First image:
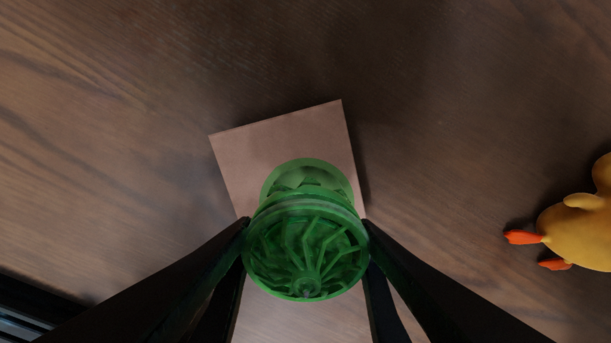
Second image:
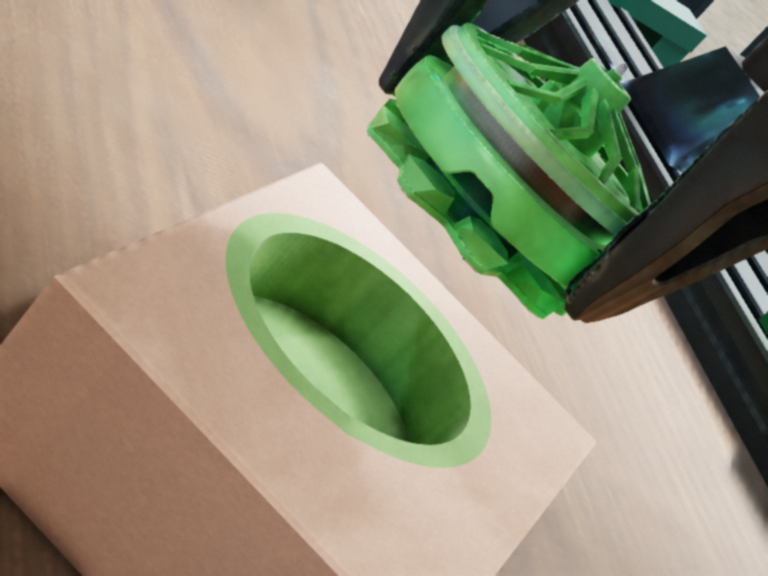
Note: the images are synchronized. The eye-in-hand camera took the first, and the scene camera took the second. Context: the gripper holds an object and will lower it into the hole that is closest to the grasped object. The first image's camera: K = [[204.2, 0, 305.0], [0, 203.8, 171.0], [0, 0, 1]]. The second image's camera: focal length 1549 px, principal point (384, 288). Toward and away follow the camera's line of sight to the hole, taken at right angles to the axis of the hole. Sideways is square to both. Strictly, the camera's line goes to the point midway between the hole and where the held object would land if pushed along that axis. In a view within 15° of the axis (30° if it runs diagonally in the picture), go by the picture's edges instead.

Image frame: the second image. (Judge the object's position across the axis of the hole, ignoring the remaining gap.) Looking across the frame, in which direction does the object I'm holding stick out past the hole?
To the left.
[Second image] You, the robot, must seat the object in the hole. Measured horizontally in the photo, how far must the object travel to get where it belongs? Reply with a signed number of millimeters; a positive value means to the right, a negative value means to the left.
+1.1 mm
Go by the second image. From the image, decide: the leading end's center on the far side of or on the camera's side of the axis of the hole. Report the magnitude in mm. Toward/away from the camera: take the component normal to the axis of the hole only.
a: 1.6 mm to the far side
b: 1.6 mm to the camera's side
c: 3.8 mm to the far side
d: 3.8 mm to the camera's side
d
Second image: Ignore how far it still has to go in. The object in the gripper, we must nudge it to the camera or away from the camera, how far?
Away from the camera, 3.8 mm.
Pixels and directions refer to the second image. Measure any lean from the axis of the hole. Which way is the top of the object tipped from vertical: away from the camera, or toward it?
away
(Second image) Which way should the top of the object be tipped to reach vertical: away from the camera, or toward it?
toward
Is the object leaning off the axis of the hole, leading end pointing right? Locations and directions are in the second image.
No
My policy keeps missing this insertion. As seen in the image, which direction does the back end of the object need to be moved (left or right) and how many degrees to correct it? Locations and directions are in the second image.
Left, 3.5 degrees
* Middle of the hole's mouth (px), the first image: (306, 204)
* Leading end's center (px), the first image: (305, 221)
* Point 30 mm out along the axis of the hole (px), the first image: (306, 226)
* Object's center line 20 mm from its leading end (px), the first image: (305, 253)
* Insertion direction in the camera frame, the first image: [0.01, -0.21, 0.98]
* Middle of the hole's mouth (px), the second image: (363, 335)
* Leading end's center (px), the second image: (464, 218)
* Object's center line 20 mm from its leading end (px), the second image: (547, 140)
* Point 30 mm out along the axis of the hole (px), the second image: (464, 227)
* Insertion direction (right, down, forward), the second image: [-0.61, 0.66, 0.45]
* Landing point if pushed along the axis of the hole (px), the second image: (352, 338)
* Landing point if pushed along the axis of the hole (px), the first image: (305, 198)
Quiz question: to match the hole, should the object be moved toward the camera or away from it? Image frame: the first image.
Away from it
